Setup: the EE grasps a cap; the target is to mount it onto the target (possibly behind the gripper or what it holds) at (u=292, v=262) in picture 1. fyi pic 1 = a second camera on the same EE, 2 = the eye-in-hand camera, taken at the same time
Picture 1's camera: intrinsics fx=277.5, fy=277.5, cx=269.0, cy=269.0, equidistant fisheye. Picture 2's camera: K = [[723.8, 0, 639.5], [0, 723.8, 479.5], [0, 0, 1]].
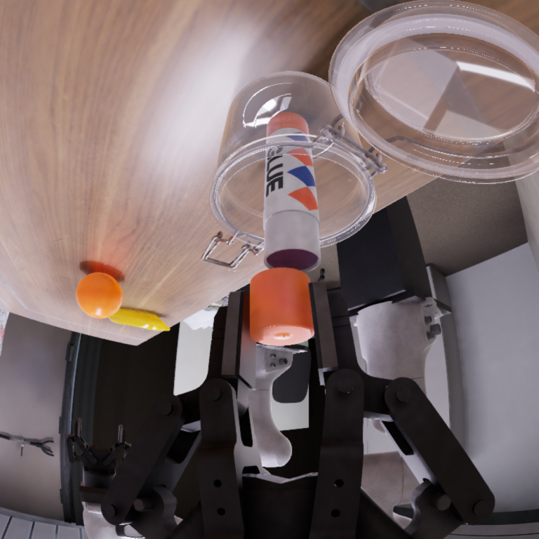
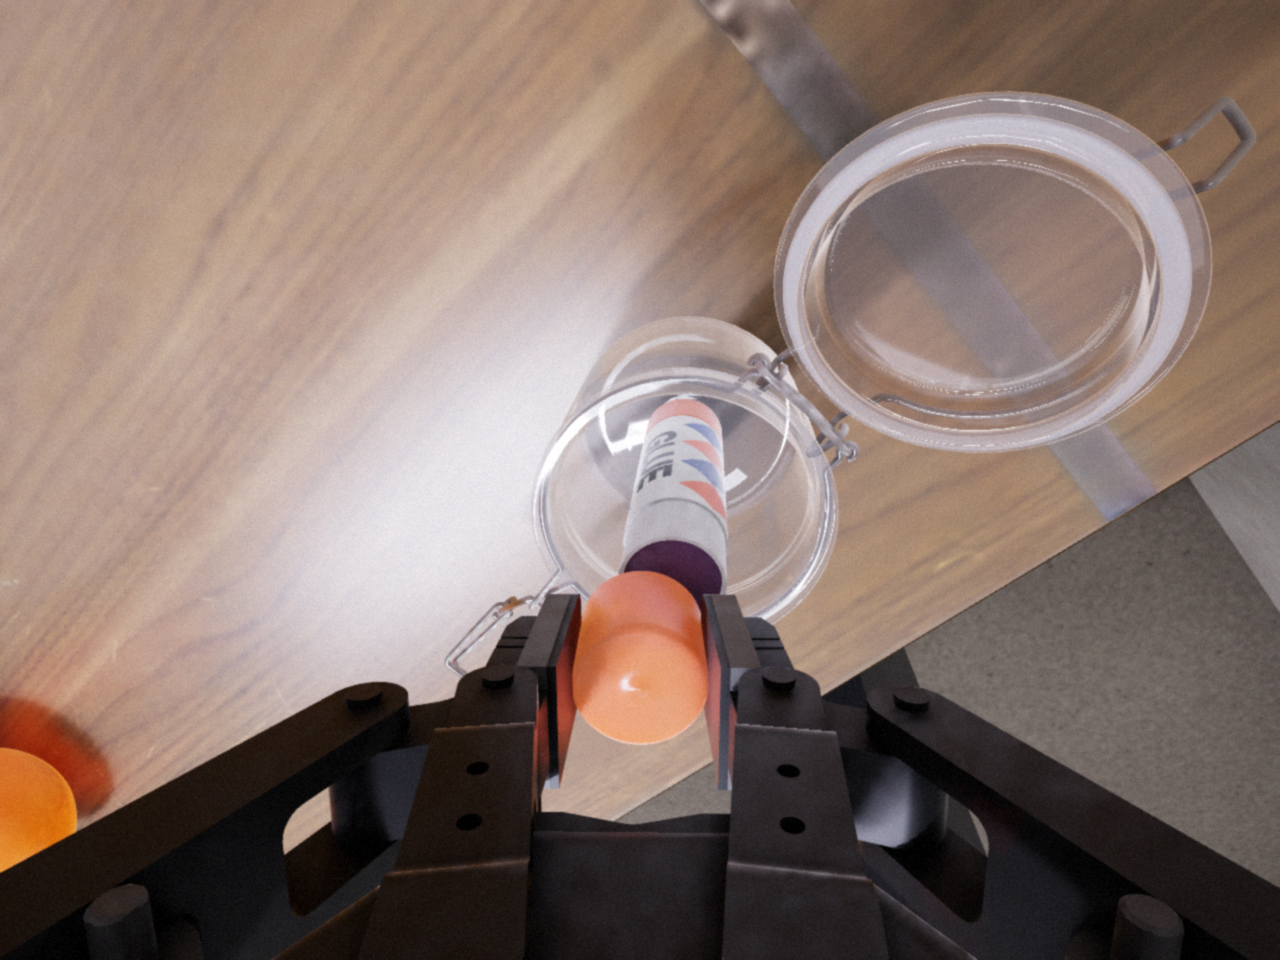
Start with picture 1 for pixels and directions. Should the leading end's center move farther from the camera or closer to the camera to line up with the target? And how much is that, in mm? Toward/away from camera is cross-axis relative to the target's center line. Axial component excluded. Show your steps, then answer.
Picture 1: leading end at (280, 284), target at (292, 262)
Picture 2: leading end at (641, 625), target at (671, 584)
Let g be the gap along the axis, d the offset away from picture 1's camera, and s the offset to the right in picture 1
s ≈ -5.5 mm
In picture 1 it looks 9.7 mm out along the axis: 0.89 g + 0.45 d + 0.01 s = 9.7
In picture 2 it looks 9.8 mm out along the axis: 0.54 g + 0.84 d + 0.07 s = 9.8
Solving: g = 7.2 mm, d = 7.5 mm
Final answer: Closer, 7.5 mm

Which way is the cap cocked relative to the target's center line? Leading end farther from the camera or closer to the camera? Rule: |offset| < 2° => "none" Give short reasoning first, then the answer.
Leading end at (280, 284)
20 mm back along its center line: (282, 325)
If it were straight, that would be at (279, 327)
The difference has a component of 1.5 px closer to the camera
At about 0.57 px/mm, that's 1.5 / 0.57 = 2.6 mm
Its tail end leans asin(2.6 / 20) = 7° that way, so its leading end points farther from the camera
Final answer: Farther

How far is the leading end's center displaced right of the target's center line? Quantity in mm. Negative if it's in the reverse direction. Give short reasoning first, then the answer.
Leading end at (280, 284), target at (292, 262)
Gap along the axis ≈ 7.1 mm
Pushed straight on, it lands at (280, 269)
Its miss has a component of 12.2 px left
Scale that way ≈ 2.24 px/mm
Offset = 12.2 / 2.24 = 5.4 mm
Final answer: -5.4

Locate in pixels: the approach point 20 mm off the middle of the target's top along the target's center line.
(293, 306)

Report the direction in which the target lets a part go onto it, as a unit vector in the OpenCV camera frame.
[0.02, -0.90, 0.43]

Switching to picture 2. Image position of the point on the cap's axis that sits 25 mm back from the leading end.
(639, 689)

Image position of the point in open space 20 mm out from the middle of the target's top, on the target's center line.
(667, 637)

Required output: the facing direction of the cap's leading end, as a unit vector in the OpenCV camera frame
[0.01, -0.30, 0.96]

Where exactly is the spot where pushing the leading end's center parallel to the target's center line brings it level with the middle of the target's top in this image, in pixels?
(644, 607)

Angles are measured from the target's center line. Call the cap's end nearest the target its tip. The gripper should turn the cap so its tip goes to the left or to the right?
So the tip goes to the right.

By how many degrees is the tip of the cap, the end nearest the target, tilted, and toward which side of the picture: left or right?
3° to the left
